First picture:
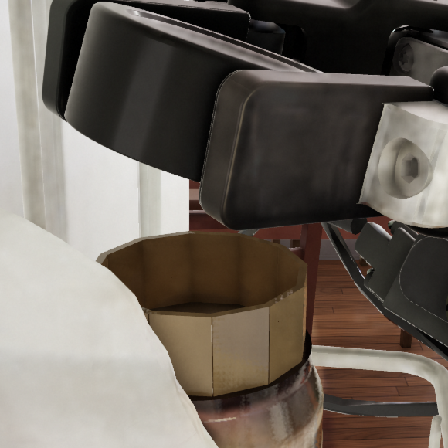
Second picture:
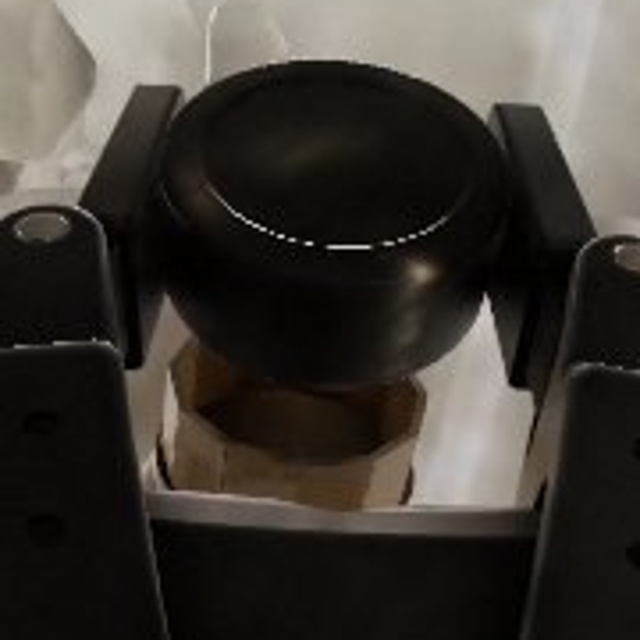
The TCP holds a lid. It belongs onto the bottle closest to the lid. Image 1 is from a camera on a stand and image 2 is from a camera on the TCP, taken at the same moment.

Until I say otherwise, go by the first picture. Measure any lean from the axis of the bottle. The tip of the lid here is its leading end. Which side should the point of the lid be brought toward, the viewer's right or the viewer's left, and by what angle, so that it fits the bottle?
The viewer's right, 17°
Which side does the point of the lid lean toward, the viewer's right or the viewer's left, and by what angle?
The viewer's left, 17°
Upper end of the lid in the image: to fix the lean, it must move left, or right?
left
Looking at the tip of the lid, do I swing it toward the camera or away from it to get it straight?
Away
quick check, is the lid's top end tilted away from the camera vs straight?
yes
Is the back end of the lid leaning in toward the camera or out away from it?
away
